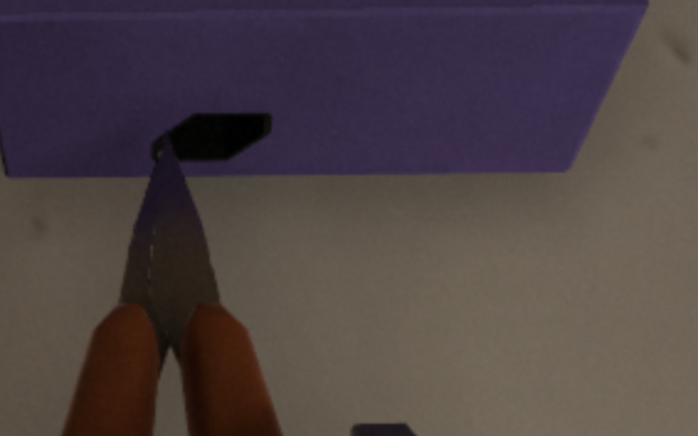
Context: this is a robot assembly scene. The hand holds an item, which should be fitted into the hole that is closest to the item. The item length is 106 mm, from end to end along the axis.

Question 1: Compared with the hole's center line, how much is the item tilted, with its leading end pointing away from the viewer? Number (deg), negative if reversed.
14

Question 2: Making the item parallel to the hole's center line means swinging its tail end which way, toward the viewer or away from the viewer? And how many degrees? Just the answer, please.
away, 14°

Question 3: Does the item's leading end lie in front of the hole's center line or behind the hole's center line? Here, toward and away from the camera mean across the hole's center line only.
in front

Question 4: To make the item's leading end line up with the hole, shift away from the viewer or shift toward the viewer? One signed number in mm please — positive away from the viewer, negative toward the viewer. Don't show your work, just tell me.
5.3

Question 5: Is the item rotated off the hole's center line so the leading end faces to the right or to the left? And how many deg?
left, 1°

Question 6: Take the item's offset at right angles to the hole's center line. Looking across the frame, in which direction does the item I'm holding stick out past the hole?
To the left.

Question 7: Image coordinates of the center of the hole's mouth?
(210,138)

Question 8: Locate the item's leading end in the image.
(164,135)

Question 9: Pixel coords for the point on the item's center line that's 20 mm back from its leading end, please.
(168,275)

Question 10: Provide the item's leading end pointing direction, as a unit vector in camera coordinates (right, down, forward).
[0.00, -0.75, 0.66]

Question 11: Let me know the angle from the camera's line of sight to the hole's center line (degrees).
52°

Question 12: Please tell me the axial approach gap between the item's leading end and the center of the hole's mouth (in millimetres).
3.6 mm

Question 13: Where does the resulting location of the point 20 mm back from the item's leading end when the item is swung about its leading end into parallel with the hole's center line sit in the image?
(166,308)

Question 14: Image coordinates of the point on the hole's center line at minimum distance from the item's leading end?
(211,166)
